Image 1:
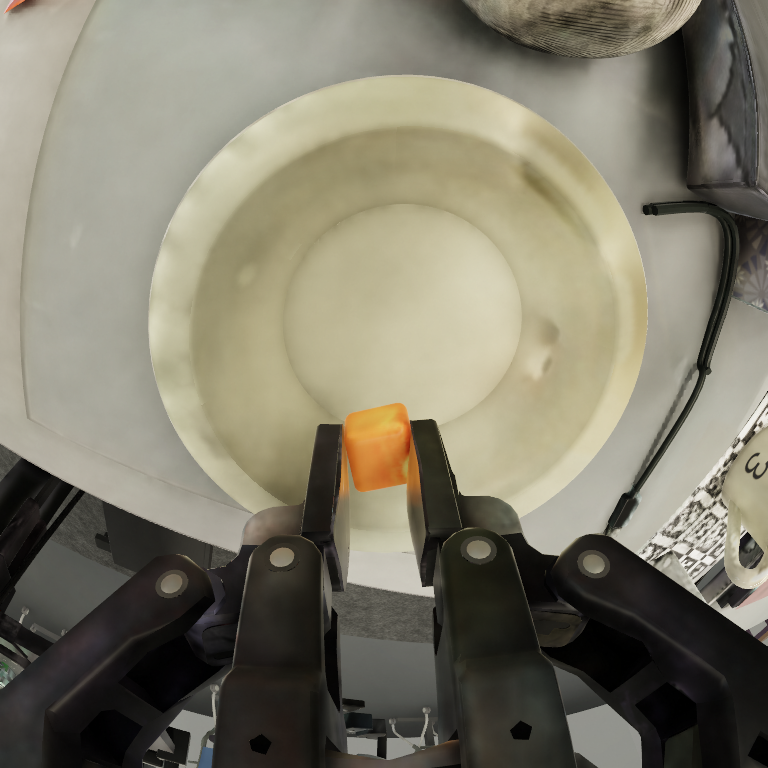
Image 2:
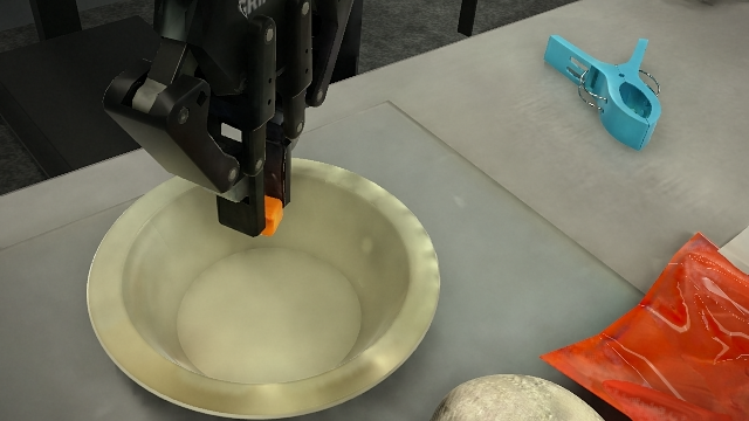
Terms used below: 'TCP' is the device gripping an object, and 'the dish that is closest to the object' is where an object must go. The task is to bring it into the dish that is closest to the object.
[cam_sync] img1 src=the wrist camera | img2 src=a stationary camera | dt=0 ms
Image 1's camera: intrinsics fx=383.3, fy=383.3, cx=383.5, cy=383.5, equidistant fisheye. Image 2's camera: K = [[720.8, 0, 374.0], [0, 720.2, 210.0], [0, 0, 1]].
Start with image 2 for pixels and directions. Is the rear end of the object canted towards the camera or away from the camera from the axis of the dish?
Away

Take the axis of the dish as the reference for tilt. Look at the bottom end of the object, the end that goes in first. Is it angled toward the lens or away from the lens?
toward

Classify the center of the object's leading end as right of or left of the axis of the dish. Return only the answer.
Left

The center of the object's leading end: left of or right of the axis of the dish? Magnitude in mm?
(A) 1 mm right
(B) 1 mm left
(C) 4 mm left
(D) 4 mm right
C

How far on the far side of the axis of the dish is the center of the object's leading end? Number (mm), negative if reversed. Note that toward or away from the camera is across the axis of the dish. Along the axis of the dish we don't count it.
17

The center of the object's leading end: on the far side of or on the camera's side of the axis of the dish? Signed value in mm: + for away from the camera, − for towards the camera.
17
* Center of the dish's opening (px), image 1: [420, 374]
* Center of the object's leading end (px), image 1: [379, 434]
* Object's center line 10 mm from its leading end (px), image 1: [381, 459]
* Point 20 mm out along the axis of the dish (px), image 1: [433, 411]
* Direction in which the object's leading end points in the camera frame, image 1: [-0.05, -0.55, 0.83]
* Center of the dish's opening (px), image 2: [268, 263]
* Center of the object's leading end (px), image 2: [258, 223]
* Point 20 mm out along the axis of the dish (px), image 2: [267, 232]
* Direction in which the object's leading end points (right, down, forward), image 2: [0.00, 0.78, 0.63]
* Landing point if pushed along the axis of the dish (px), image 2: [258, 237]
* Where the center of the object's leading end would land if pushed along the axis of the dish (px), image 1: [377, 416]

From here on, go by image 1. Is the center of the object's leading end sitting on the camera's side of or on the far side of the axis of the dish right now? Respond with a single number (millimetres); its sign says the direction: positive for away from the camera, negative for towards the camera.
11
